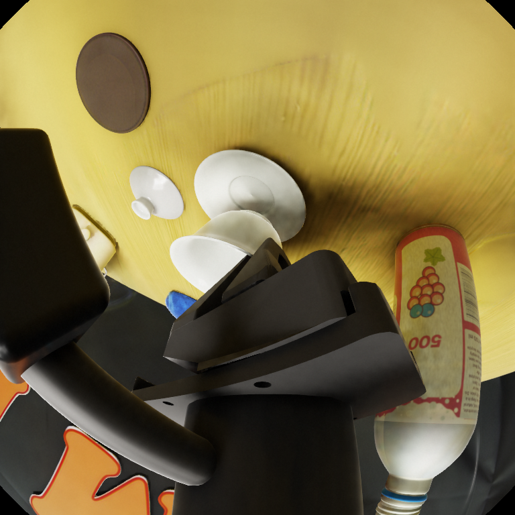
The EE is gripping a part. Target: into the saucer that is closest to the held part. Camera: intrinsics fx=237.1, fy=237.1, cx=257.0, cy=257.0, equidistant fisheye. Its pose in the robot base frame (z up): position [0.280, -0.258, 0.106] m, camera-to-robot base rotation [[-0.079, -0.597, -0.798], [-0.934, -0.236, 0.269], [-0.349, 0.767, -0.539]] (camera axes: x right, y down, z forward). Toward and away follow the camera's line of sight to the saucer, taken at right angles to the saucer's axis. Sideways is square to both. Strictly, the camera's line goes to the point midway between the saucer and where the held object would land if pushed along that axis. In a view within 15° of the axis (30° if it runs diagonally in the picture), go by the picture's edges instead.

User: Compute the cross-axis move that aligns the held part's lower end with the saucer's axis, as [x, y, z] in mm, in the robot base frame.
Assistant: [18.0, 5.7, 0.0]

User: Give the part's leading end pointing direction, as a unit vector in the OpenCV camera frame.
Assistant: [0.34, -0.77, 0.54]

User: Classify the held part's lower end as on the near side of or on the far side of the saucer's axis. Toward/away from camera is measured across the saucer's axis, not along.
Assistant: Far side

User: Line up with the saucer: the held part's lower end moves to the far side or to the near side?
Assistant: Near side

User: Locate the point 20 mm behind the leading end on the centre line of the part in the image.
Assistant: [243, 245]

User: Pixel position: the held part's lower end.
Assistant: [252, 226]

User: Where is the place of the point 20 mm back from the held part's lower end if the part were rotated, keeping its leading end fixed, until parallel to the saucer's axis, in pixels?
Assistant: [242, 245]

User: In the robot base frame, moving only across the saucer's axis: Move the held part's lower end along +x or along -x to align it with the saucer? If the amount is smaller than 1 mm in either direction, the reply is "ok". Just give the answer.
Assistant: +x

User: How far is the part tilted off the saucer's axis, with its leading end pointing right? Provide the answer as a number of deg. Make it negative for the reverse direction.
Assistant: -1

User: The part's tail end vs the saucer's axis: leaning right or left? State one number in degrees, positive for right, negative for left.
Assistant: 1

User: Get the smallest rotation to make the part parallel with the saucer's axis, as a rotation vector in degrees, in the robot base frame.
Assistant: [-1, 0, 0]

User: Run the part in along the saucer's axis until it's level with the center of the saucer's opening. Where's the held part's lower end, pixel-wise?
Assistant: [254, 221]

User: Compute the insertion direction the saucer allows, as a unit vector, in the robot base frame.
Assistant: [0.00, 0.00, -1.00]

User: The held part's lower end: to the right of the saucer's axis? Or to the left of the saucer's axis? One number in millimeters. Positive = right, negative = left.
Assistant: 13.1

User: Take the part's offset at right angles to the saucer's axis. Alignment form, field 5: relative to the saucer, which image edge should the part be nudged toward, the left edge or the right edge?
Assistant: Left edge

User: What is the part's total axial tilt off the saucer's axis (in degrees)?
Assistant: 1°
